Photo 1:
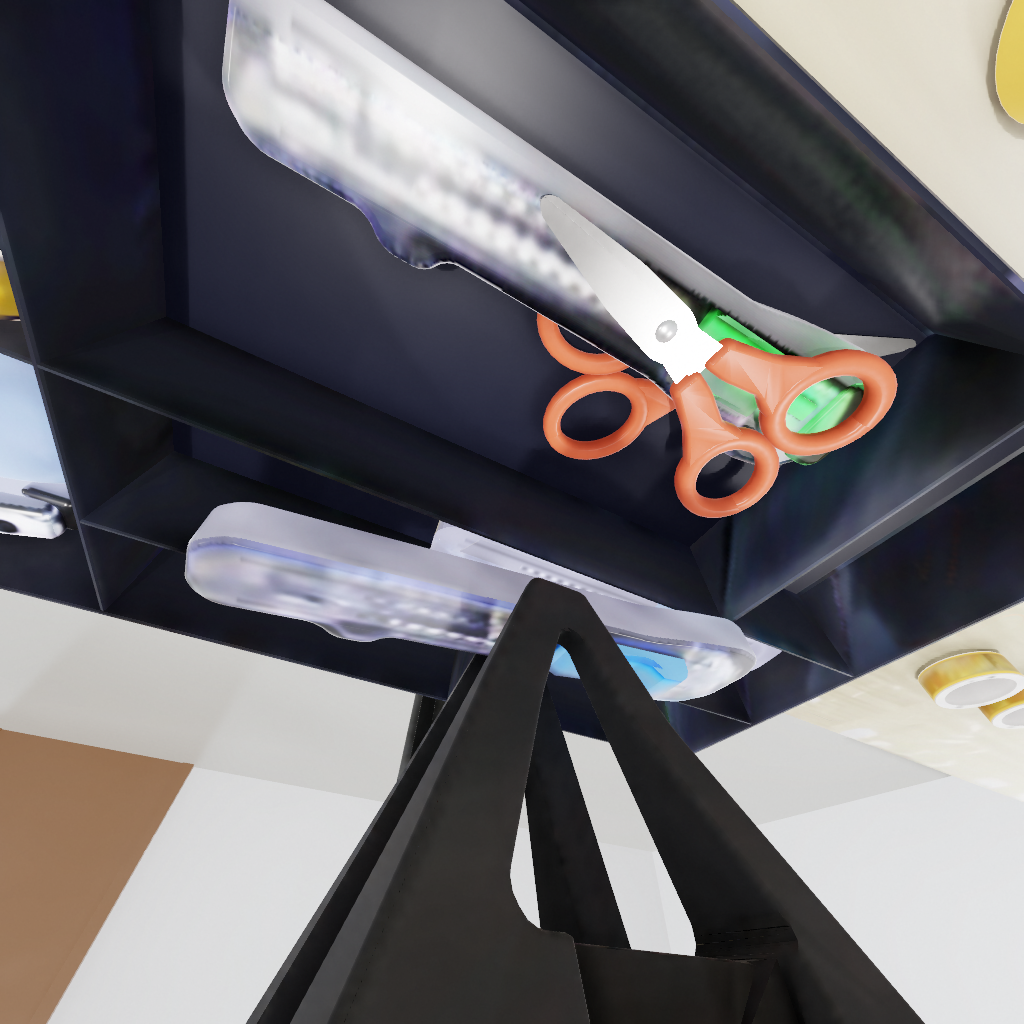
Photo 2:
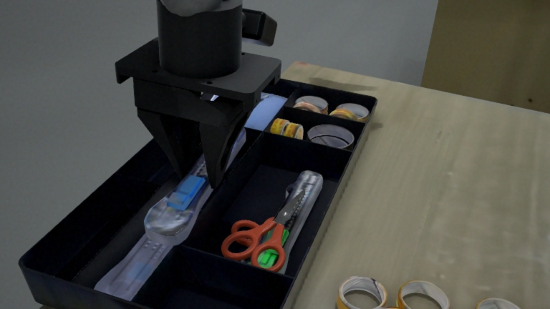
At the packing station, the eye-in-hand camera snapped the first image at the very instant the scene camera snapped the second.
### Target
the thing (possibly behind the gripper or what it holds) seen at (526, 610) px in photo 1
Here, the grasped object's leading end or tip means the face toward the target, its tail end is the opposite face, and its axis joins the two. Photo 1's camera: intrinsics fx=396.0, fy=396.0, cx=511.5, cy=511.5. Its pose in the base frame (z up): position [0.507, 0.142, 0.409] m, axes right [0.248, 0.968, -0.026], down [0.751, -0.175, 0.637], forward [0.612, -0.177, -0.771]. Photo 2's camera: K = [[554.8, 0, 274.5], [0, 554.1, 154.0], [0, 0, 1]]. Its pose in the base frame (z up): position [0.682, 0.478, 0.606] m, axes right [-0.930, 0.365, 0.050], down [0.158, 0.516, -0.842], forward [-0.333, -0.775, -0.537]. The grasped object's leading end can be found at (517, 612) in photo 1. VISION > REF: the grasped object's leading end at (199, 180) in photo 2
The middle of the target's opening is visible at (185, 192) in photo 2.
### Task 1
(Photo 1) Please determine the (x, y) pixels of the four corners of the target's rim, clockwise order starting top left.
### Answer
(39, 367), (851, 675), (751, 722), (80, 520)

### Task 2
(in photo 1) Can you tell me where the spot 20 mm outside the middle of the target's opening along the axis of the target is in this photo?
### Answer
(527, 673)

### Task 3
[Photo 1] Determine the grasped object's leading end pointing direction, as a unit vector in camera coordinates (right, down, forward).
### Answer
[-0.07, -0.66, 0.75]

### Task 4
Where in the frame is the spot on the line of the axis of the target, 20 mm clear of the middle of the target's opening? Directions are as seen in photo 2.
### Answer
(184, 171)

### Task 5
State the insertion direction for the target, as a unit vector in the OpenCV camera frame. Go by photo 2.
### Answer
[-0.05, 0.84, 0.54]

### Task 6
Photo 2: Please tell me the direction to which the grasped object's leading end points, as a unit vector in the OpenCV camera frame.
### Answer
[-0.03, 0.79, 0.62]

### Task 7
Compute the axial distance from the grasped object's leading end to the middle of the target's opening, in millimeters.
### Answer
9.0

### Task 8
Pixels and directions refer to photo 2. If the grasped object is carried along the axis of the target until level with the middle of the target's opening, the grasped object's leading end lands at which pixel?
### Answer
(199, 189)

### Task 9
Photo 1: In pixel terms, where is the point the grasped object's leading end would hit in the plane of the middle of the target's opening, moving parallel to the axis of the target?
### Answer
(517, 586)

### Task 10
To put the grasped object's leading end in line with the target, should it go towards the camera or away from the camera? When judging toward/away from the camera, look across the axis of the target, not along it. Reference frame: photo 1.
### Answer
Away

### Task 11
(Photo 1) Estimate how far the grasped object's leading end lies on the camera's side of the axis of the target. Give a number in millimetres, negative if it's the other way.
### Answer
+11.1

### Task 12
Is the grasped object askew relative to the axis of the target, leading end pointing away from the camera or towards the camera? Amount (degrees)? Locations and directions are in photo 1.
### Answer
2° towards

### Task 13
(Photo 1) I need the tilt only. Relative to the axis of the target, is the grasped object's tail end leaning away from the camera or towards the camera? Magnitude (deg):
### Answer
2° away

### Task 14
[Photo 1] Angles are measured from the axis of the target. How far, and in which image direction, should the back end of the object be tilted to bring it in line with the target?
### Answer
5° to the left

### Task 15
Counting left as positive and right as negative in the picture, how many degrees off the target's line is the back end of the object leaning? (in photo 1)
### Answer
-5°

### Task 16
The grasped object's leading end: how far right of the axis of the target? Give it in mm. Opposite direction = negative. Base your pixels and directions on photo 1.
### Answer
-2.7

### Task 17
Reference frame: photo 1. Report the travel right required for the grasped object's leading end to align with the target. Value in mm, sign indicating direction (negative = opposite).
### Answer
+2.7

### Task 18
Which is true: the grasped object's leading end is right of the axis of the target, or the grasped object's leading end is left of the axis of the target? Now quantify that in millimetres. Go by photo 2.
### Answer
11.2 mm right

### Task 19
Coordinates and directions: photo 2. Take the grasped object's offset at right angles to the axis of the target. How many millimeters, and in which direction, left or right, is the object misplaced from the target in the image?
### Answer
11.2 mm, right
